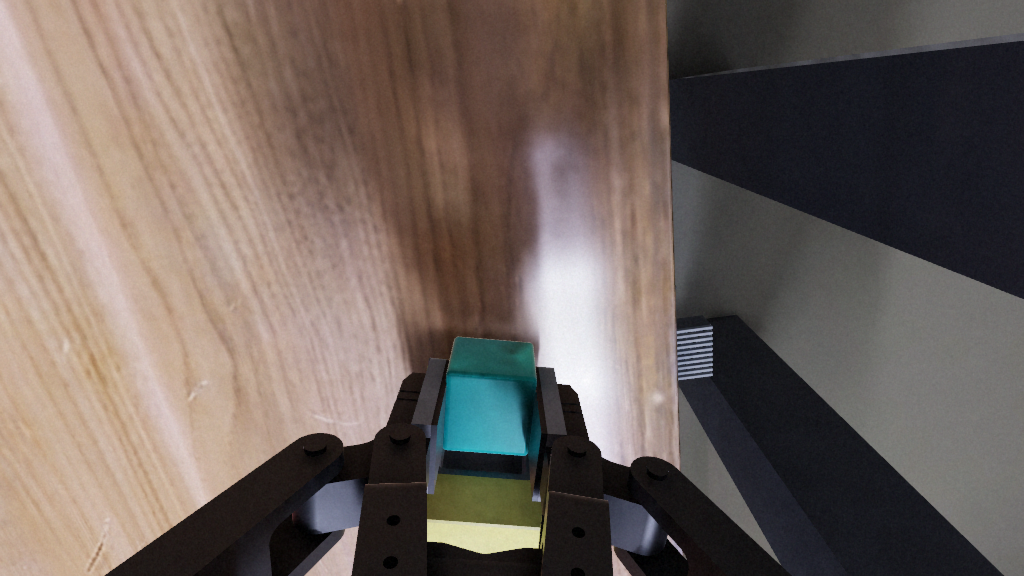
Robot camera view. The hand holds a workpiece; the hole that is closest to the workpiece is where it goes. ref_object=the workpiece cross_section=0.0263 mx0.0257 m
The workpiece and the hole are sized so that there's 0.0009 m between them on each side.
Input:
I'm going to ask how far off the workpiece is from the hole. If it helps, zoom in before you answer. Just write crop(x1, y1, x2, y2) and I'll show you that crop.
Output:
crop(360, 330, 580, 550)
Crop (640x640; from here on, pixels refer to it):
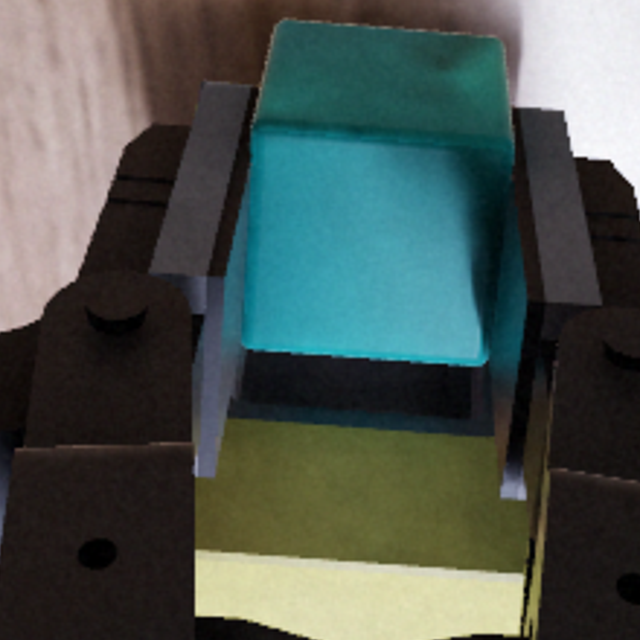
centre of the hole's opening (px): [364, 302]
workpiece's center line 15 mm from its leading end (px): [378, 173]
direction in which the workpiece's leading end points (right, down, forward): [-0.09, 0.94, 0.33]
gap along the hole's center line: 7 mm
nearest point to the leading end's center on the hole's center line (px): [367, 269]
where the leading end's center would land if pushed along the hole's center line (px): [365, 323]
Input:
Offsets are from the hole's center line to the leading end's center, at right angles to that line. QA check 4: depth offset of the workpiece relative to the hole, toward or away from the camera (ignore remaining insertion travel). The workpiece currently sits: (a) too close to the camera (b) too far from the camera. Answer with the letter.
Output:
a
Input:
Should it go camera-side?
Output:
No.
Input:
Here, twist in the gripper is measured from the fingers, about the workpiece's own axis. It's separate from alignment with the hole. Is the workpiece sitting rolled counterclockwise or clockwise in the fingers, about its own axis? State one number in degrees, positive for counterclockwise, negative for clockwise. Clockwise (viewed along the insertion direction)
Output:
0
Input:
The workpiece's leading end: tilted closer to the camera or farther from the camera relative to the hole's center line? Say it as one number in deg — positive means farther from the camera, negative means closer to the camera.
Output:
-22
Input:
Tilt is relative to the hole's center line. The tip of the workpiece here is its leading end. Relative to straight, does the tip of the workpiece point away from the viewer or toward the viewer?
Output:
toward
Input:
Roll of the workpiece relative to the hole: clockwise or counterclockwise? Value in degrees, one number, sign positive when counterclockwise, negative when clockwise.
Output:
0
